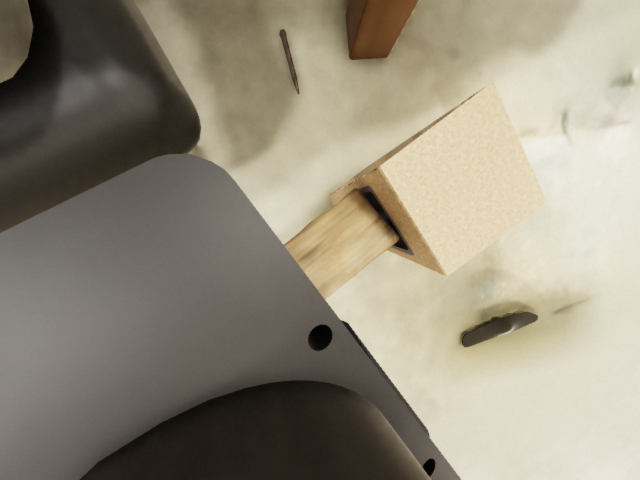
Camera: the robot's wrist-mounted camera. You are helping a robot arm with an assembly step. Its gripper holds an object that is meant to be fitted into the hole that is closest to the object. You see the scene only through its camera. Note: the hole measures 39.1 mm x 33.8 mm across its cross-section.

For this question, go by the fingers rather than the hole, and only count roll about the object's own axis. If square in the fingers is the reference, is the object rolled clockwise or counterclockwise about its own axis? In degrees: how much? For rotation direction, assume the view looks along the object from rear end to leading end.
counterclockwise, 19 deg
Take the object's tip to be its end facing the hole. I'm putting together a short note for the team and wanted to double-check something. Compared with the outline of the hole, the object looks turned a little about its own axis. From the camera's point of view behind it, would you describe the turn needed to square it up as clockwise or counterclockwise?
Clockwise
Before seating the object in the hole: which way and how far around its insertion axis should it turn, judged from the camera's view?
clockwise 15°
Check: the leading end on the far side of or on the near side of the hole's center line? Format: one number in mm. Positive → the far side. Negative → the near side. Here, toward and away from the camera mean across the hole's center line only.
-1
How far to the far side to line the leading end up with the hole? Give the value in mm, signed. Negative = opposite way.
1
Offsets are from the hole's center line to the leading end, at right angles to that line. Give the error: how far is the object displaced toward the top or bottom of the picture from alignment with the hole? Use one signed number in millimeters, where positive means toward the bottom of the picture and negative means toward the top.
-4 mm
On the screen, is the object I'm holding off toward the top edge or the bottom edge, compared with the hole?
top
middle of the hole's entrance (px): (378, 220)
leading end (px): (372, 217)
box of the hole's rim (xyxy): [352, 190, 410, 251]
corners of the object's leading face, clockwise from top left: (357, 185), (402, 238), (383, 243), (349, 202)
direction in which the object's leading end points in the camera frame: [0.78, -0.62, 0.05]
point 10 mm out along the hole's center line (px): (364, 230)
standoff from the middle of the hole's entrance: 2 mm
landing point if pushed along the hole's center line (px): (374, 215)
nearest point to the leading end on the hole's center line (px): (375, 222)
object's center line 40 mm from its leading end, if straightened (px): (318, 257)
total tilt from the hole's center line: 3 deg
